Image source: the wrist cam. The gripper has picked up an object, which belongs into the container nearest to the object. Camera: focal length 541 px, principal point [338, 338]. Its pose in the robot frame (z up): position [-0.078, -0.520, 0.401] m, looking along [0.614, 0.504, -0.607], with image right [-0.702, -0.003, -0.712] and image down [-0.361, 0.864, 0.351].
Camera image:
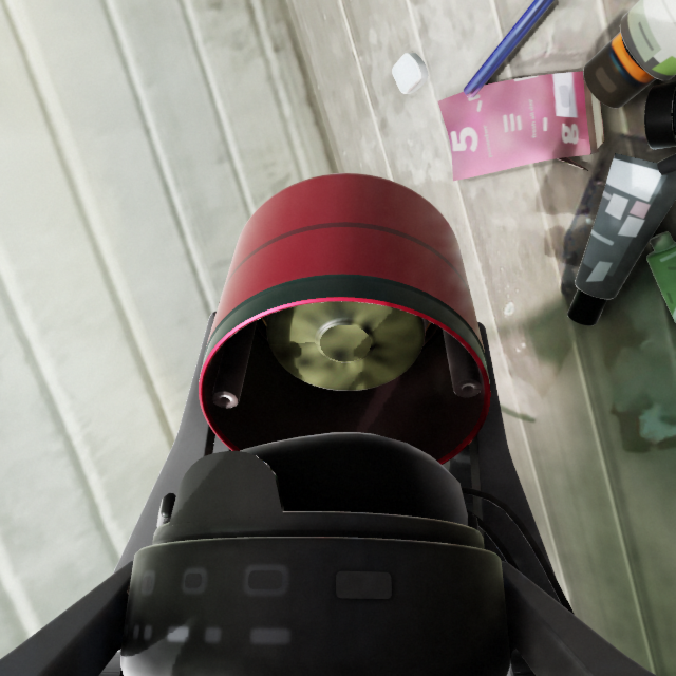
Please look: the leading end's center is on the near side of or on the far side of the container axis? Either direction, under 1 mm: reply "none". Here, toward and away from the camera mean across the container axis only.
none
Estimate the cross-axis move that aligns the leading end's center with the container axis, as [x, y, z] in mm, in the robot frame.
[-0.3, 0.3, -0.4]
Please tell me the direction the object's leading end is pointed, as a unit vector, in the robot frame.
[0.60, -0.54, -0.60]
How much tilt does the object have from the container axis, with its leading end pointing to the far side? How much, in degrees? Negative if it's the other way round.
-20
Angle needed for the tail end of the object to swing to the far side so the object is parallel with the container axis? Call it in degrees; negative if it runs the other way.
-20
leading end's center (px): [340, 451]
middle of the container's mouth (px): [343, 409]
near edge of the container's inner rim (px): [346, 301]
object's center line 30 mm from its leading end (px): [339, 611]
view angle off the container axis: 51°
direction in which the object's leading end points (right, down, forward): [0.01, -0.89, 0.46]
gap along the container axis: 11 mm
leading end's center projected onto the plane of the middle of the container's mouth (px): [341, 408]
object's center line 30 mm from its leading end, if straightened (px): [335, 599]
